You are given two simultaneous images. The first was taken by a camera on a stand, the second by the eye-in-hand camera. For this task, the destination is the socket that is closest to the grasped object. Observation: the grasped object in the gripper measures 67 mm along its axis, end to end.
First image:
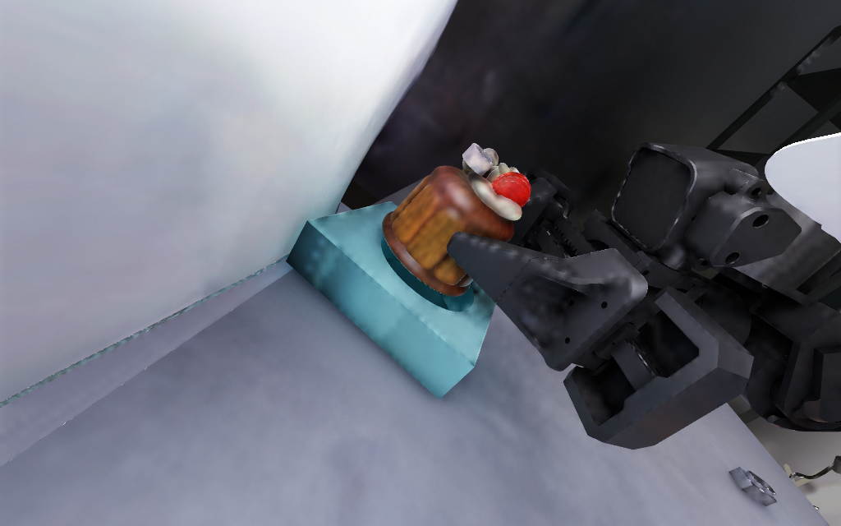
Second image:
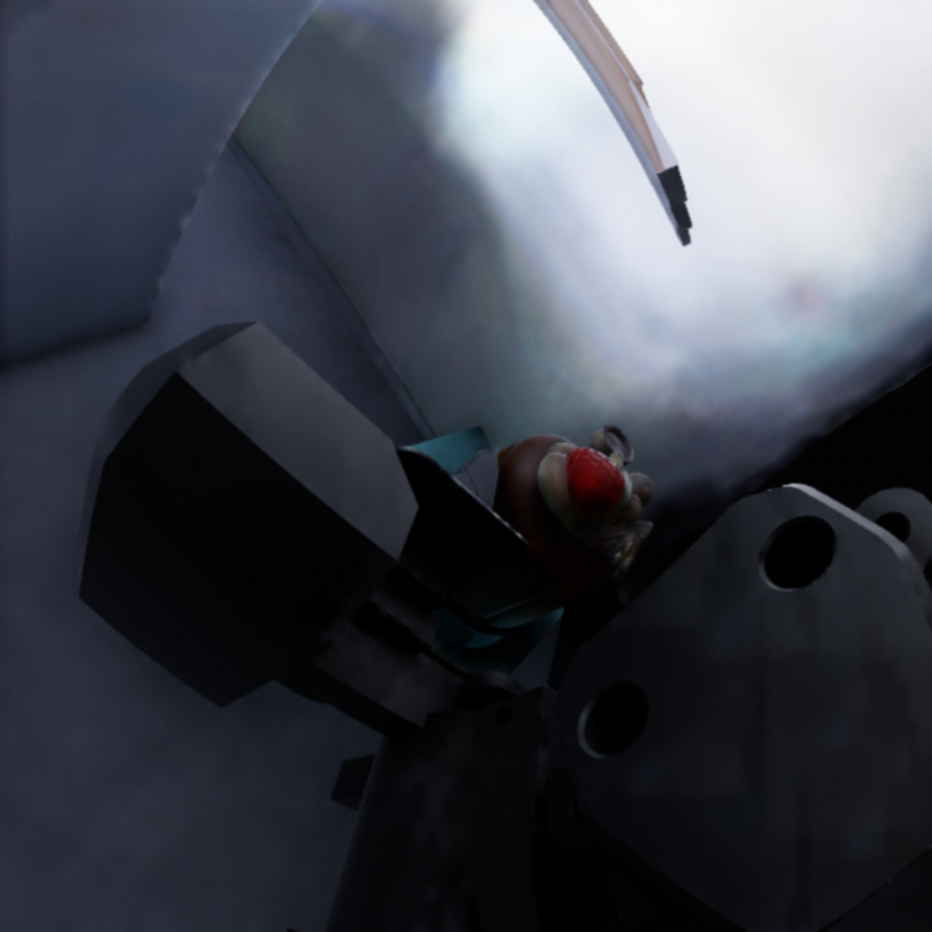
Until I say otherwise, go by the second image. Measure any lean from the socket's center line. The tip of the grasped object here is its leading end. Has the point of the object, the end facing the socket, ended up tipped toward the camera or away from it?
Away from it

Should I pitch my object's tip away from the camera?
No.

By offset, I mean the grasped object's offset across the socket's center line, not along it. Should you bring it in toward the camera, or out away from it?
In toward the camera

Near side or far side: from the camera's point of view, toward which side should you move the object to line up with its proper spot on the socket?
Near side
